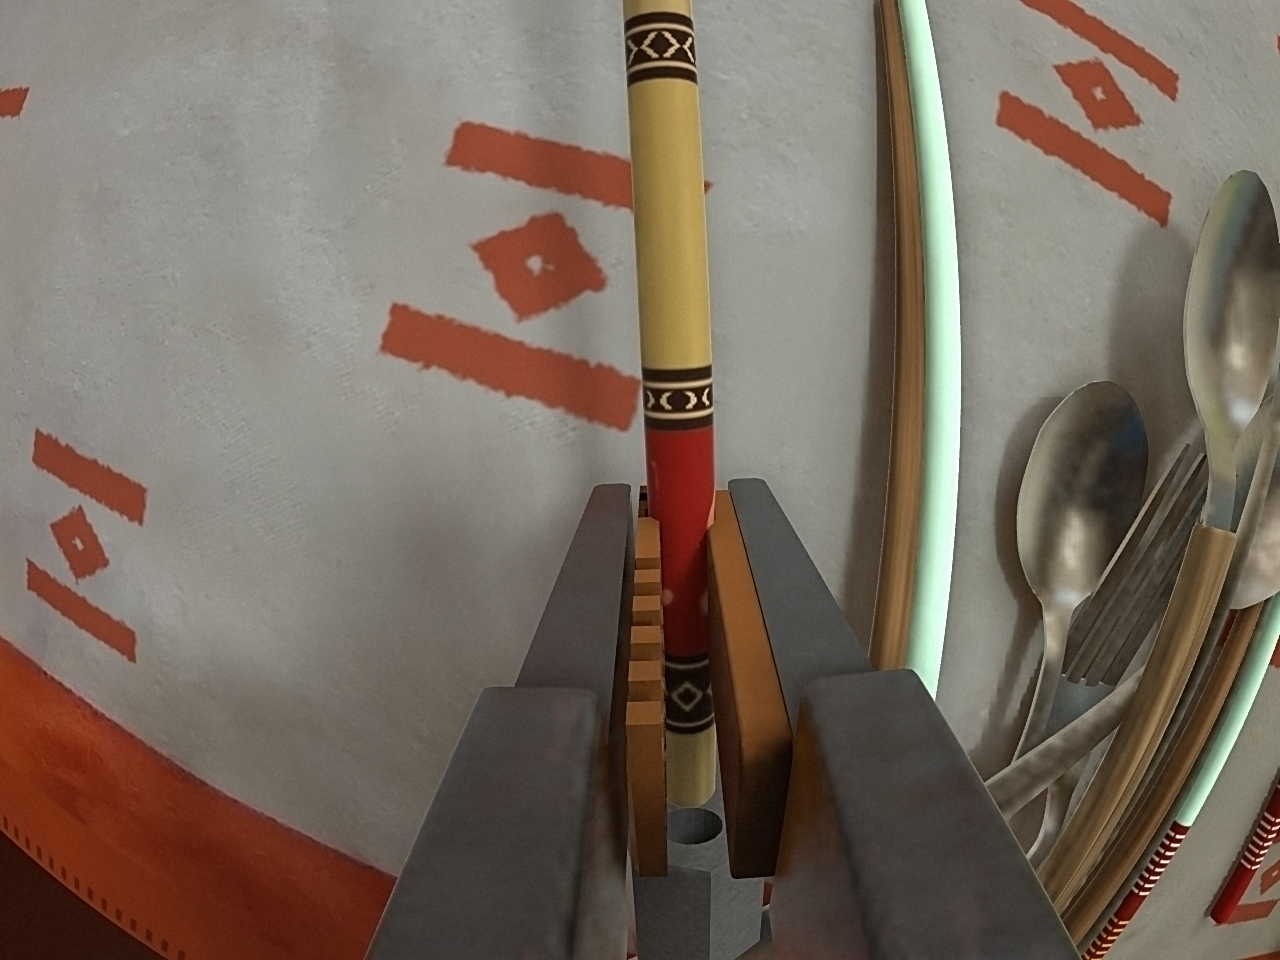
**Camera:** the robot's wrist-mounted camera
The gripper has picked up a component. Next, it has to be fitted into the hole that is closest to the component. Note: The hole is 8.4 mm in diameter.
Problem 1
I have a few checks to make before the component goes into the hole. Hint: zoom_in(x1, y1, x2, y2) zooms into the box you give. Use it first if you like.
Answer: zoom_in(540, 540, 870, 870)
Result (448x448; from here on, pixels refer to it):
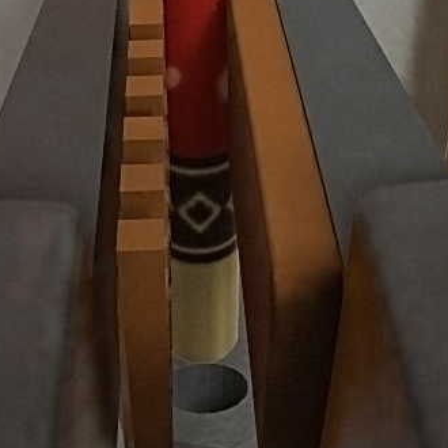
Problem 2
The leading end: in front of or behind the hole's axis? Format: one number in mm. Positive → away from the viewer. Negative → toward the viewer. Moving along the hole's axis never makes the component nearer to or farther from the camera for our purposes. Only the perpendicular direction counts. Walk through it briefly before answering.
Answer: Leading end at (201, 343), hole at (205, 387)
Gap along the axis ≈ 7.8 mm
Pushed straight in, it lands at (202, 407)
Its miss has a component of 19.5 px toward the viewer
Scale that way ≈ 6.1 px/mm
Offset = 19.5 / 6.1 = 3.2 mm
=> -3.2
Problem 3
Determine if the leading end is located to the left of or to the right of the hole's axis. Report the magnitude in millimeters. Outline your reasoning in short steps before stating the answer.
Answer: Leading end at (201, 343), hole at (205, 387)
Gap along the axis ≈ 7.8 mm
Pushed straight in, it lands at (202, 407)
Its miss has a component of 3.4 px to the left
Scale that way ≈ 10.36 px/mm
Offset = 3.4 / 10.36 = 0.3 mm
=> left, 0.3 mm
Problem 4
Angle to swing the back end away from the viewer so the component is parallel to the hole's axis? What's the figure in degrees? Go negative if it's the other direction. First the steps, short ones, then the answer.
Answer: If it were straight, the component would be seen about 55° from end-on
It's seen about 45° from end-on
Its back end leans 55 - 45 = 10° toward the viewer, so its leading end points away from the viewer
=> 10
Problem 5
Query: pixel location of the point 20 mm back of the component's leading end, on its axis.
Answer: (197, 166)
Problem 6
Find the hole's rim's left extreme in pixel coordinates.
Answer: (161, 388)
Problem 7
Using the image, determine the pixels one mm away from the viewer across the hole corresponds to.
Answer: 5.9
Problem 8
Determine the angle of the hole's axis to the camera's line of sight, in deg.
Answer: 52°
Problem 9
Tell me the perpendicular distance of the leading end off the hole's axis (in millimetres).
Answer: 3.2 mm
